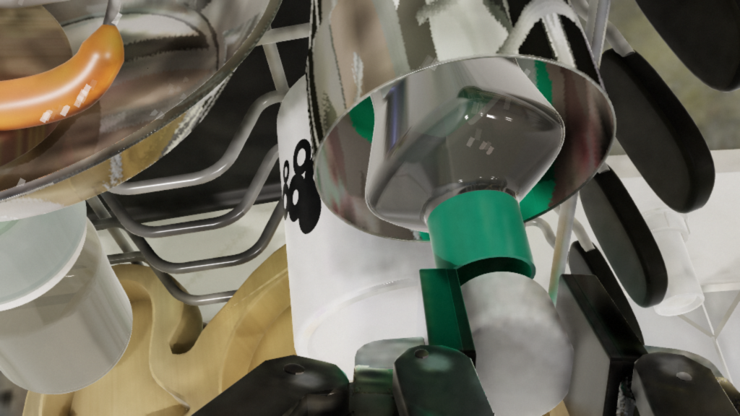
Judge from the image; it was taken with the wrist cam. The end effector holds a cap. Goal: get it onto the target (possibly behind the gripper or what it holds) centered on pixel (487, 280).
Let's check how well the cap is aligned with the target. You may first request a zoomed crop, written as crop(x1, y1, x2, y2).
crop(370, 180, 590, 400)
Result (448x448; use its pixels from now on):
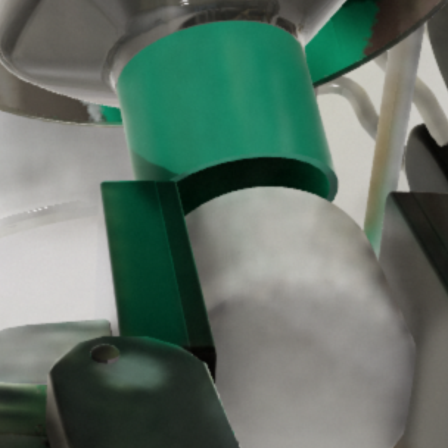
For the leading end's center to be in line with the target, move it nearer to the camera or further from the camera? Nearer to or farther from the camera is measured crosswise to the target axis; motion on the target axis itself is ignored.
nearer
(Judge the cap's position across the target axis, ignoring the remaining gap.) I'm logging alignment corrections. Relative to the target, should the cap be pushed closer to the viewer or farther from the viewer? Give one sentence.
It should be pushed closer to the viewer.
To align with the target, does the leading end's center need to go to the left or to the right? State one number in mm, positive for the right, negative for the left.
-0.3
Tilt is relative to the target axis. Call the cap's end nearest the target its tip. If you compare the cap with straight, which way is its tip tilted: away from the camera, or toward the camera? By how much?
Away from the camera, 35 degrees
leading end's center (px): [261, 291]
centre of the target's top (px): [239, 204]
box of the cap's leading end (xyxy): [143, 185, 378, 391]
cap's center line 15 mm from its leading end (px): [288, 373]
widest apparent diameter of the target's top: 201 px
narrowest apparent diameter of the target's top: 91 px
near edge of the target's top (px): [229, 156]
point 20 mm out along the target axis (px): [280, 387]
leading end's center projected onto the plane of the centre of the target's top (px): [243, 210]
